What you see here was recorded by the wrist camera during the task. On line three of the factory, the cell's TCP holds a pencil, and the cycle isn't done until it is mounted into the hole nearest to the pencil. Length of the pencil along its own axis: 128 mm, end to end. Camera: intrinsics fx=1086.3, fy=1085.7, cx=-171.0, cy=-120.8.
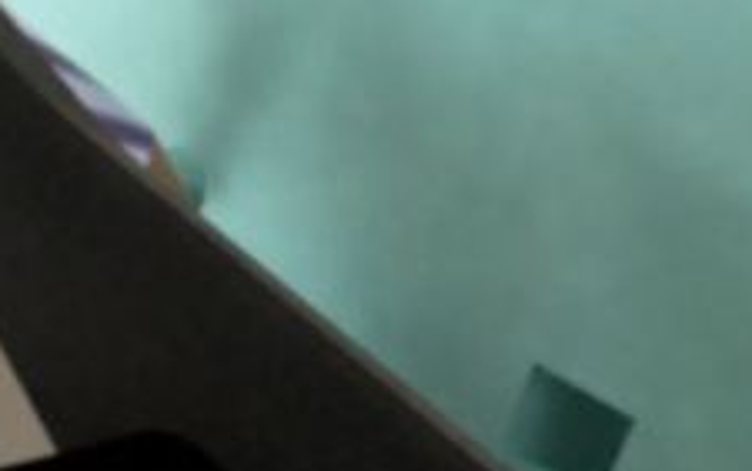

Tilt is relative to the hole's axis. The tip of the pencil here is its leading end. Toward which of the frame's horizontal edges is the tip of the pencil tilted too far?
Toward the bottom edge
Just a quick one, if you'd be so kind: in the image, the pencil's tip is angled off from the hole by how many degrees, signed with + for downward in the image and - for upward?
+12°
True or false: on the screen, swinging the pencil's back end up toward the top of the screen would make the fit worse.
True
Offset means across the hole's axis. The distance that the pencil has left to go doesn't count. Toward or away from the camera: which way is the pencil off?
Toward the camera
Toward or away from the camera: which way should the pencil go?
Away from the camera
